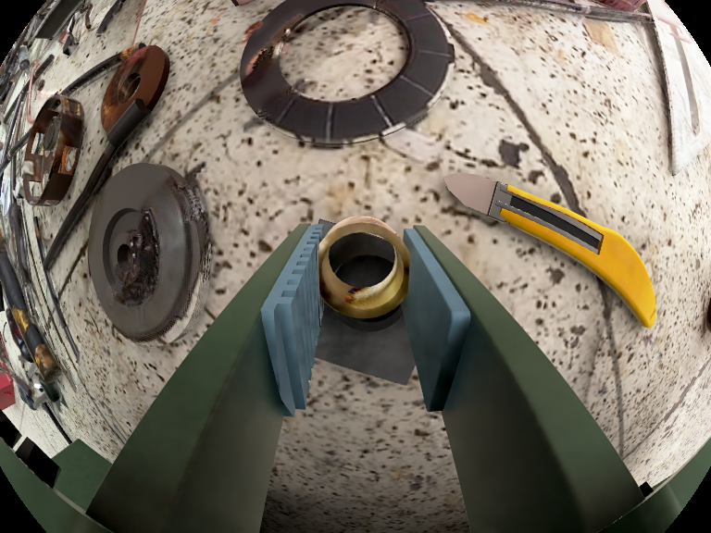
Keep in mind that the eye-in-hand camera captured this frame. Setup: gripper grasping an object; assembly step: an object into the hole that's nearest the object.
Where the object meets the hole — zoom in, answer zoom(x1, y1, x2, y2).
zoom(200, 130, 460, 390)
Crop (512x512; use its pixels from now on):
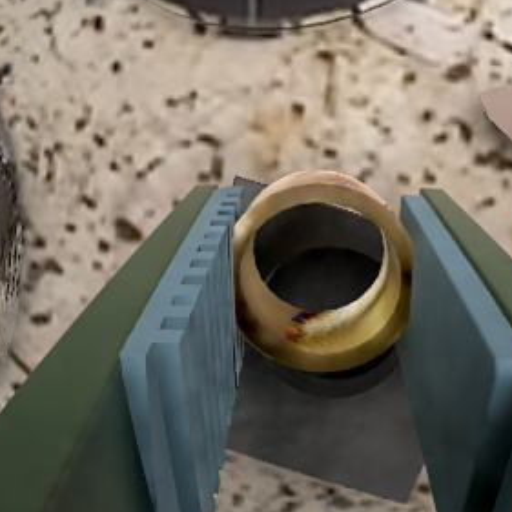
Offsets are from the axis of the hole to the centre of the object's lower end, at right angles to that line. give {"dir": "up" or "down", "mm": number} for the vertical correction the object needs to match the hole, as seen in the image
{"dir": "down", "mm": 14}
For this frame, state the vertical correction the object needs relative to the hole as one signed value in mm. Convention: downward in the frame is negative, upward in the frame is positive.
-14 mm
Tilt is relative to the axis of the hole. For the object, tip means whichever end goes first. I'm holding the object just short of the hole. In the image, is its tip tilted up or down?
Up
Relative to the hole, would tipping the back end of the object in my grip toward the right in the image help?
No
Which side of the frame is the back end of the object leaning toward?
Right
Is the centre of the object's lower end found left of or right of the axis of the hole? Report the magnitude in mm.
Left, 2 mm
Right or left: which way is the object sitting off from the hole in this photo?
left
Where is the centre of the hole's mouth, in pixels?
[330, 325]
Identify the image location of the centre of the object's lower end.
[318, 250]
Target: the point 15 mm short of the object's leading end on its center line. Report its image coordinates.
[320, 276]
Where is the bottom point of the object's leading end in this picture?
[318, 327]
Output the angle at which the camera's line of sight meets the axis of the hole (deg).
13°
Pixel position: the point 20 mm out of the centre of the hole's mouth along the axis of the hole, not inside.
[323, 357]
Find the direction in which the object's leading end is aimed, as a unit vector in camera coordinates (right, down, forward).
[0.01, -0.26, 0.97]
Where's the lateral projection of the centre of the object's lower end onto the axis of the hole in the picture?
[328, 334]
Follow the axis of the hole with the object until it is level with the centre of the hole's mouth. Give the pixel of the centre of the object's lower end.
[321, 247]
